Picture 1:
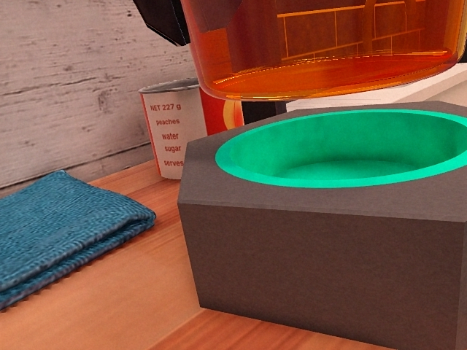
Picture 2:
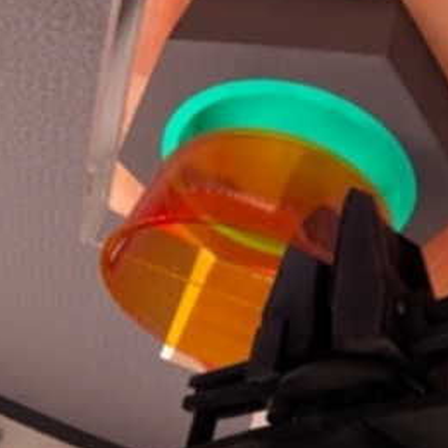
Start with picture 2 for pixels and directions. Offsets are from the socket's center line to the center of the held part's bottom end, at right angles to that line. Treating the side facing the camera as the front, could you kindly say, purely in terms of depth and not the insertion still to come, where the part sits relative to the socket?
In front of it
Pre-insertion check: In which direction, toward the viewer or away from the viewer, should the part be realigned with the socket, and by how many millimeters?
Away from the viewer, 12 mm
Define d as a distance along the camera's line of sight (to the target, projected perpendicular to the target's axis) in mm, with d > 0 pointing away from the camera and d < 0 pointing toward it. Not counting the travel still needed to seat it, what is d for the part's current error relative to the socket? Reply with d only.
-12
